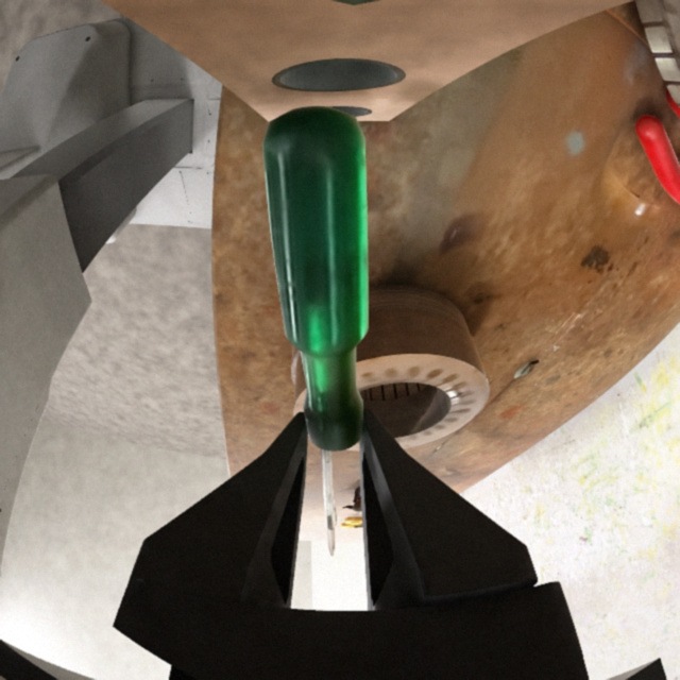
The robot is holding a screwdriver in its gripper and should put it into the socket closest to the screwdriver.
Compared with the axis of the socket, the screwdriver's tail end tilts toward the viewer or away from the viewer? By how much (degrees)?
away, 1 deg
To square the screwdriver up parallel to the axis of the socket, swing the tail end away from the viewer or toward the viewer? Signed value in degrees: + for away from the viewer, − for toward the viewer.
-1
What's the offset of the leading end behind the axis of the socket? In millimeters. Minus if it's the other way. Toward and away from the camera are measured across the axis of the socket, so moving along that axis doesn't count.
5.1
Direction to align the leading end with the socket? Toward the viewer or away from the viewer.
toward
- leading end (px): [311, 107]
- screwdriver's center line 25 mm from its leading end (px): [317, 210]
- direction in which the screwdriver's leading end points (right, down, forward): [-0.04, -0.87, -0.50]
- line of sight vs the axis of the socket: 75 deg
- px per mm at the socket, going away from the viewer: 1.1
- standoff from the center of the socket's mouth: 5.9 mm
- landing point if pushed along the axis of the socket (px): [310, 84]
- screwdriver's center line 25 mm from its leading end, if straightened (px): [317, 210]
